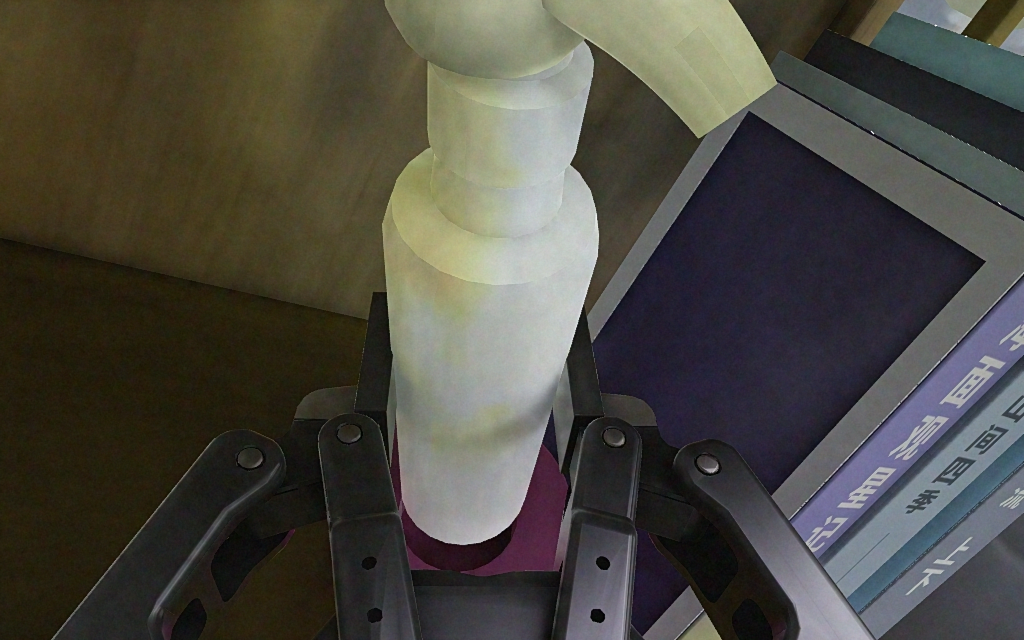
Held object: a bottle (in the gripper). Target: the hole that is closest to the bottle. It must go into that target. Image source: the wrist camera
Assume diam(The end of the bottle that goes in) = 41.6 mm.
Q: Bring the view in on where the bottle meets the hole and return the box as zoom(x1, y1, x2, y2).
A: zoom(110, 90, 660, 640)
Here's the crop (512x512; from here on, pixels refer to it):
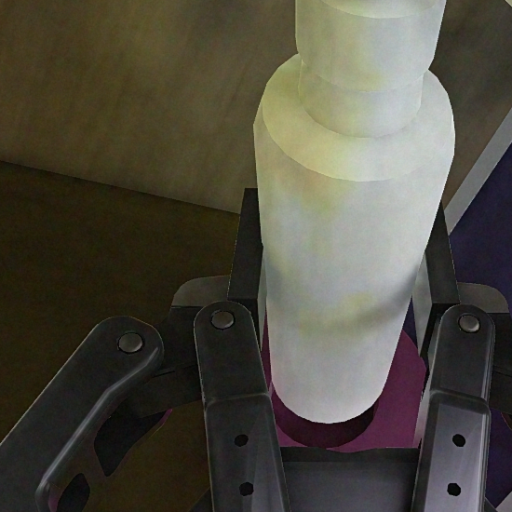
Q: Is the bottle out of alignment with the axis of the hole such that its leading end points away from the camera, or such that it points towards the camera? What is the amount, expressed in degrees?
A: 0.7° towards
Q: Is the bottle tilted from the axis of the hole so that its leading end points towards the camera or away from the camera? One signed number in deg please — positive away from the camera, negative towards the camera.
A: -0.7
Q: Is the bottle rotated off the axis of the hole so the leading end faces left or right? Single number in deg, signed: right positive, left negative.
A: 1.0
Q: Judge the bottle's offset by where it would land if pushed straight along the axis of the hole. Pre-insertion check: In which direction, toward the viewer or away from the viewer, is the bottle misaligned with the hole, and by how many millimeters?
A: Away from the viewer, 0.8 mm
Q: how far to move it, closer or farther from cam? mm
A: closer, 0.8 mm
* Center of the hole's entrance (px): x=324, y=392
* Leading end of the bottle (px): x=329, y=366
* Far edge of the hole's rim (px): x=333, y=340
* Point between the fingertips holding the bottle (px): x=342, y=214
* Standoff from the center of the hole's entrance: 25.1 mm
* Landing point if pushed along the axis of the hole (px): x=325, y=390
